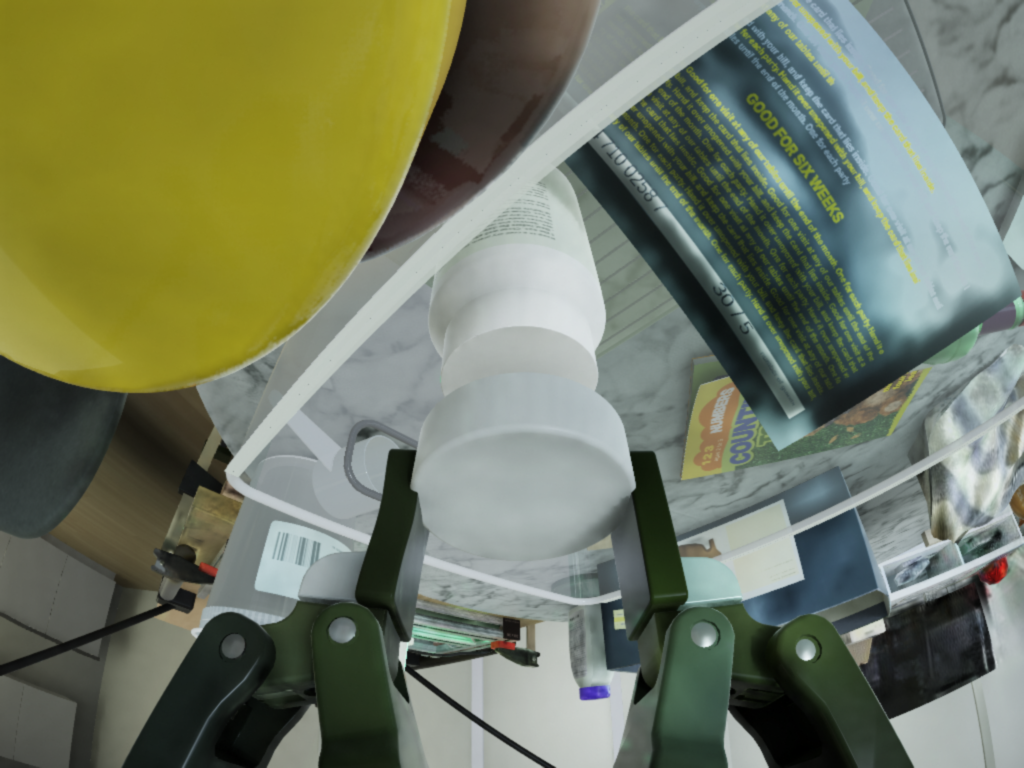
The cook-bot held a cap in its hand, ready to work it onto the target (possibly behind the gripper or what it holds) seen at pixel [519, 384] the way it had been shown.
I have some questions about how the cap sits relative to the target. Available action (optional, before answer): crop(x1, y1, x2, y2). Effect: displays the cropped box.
crop(340, 210, 650, 520)
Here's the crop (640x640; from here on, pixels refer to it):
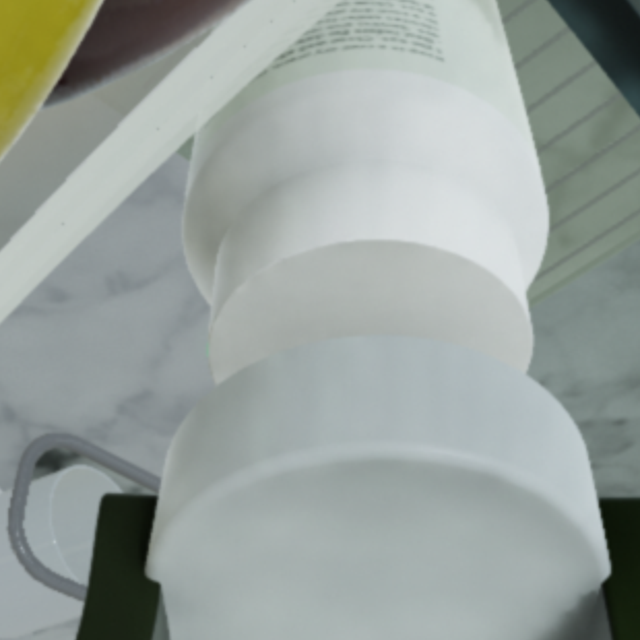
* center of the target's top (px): (370,360)
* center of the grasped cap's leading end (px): (376,500)
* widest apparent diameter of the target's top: 325 px
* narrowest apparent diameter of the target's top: 213 px
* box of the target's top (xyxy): [208, 241, 533, 454]
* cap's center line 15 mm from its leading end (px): (377,610)
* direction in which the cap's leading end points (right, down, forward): [0.01, -0.64, 0.77]
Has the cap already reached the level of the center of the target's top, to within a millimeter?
no
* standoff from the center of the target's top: 22.2 mm
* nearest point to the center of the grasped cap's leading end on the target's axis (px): (375,511)
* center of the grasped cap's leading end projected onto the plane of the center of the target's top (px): (370,348)
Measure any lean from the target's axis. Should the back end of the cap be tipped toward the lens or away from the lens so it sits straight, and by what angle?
Away from the lens, 9°
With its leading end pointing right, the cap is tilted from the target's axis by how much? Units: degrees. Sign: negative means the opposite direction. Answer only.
1
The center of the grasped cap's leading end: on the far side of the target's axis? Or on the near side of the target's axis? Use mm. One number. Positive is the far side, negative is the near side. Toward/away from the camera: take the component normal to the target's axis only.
-2.3
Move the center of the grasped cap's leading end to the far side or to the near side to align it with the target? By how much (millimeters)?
far side, 2.3 mm
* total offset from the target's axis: 2.3 mm
